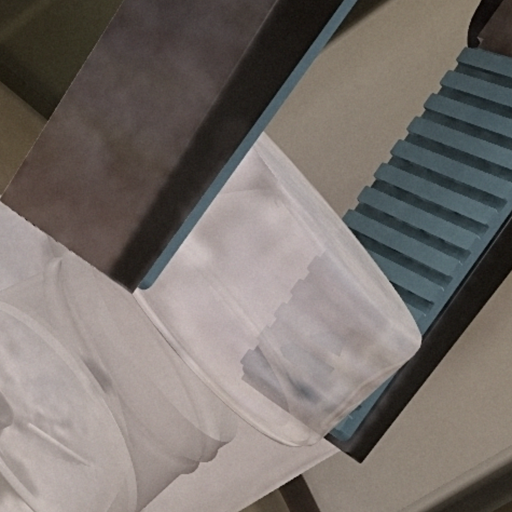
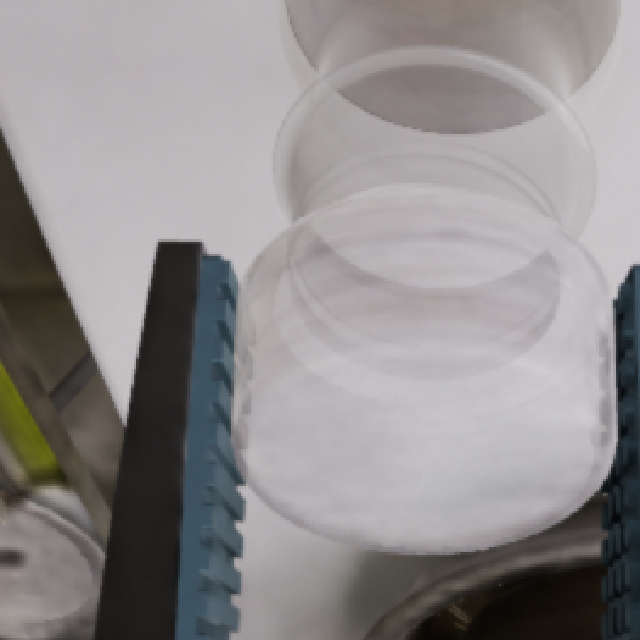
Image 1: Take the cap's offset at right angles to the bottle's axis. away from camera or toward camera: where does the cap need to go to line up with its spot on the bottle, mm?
away from camera, 1 mm

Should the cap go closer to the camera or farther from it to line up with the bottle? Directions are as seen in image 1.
Farther

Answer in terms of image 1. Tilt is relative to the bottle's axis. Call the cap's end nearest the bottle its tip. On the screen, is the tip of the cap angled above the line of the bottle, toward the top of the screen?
No

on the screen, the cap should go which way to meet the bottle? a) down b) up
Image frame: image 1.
b
